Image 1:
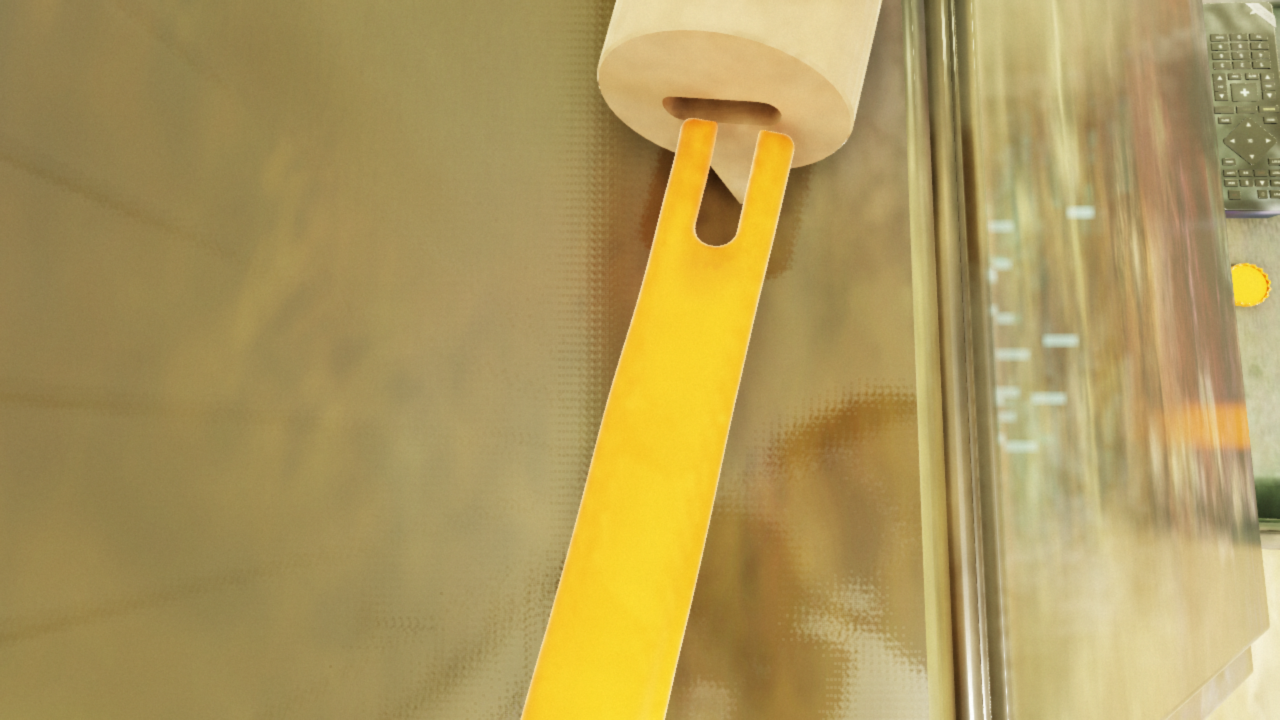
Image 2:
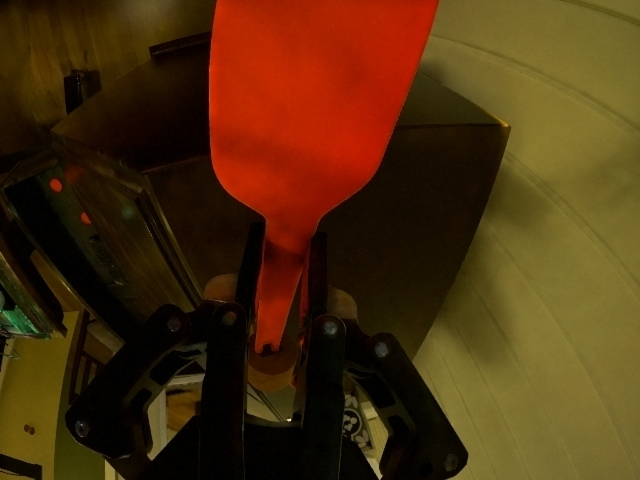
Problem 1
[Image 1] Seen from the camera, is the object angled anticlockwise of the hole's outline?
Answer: No

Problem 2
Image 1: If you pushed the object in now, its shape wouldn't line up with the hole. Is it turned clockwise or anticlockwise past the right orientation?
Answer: It's turned clockwise past it.

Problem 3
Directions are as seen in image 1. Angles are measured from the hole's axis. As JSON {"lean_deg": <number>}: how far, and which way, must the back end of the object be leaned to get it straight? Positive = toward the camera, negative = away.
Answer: {"lean_deg": -9}

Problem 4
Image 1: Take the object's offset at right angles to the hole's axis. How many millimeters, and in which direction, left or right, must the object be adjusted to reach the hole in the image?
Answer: 4.1 mm, left

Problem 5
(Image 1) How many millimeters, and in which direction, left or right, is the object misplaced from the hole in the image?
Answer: 4.1 mm, right

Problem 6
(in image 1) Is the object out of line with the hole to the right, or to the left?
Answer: right
